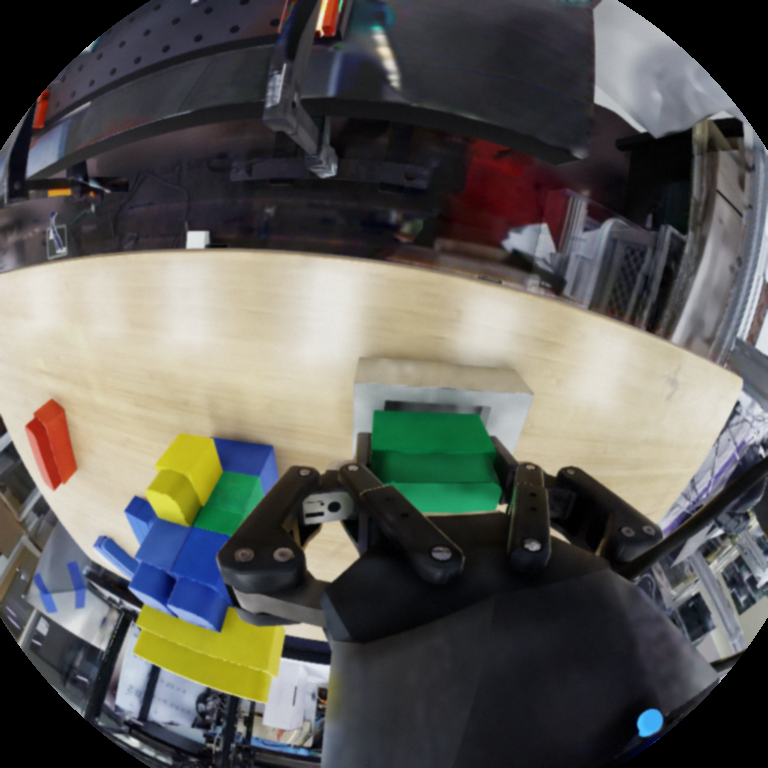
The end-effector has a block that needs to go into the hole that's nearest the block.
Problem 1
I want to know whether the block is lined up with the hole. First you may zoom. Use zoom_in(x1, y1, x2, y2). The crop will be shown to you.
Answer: zoom_in(330, 320, 570, 560)
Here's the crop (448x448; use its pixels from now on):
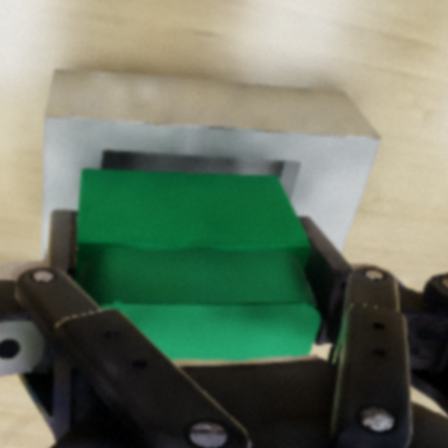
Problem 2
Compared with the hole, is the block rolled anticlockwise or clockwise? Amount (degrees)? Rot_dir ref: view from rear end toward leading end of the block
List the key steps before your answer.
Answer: Across its leading end, its midline runs from (79, 210) to (269, 215)
Matched to the hole, that would run from (79, 208) to (269, 217)
So it's rolled about 1° anticlockwise
Final answer: Anticlockwise, 1 degree
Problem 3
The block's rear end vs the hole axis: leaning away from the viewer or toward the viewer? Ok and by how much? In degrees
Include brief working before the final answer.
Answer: Leading end at (176, 213)
50 mm back along its center line: (196, 322)
If it were straight, that would be at (195, 329)
The difference has a component of 6.4 px toward the viewer
At about 2.53 px/mm, that's 6.4 / 2.53 = 2.5 mm
Its rear end leans asin(2.5 / 50) = 3° that way, so its leading end points away from the viewer
Final answer: Toward, 3 degrees
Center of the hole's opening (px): (197, 199)
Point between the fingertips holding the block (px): (181, 240)
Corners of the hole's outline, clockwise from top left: (102, 149), (301, 161), (278, 241), (95, 234)
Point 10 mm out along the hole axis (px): (201, 217)
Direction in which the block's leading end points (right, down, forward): [0.01, -0.42, 0.91]
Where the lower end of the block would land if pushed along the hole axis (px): (174, 201)
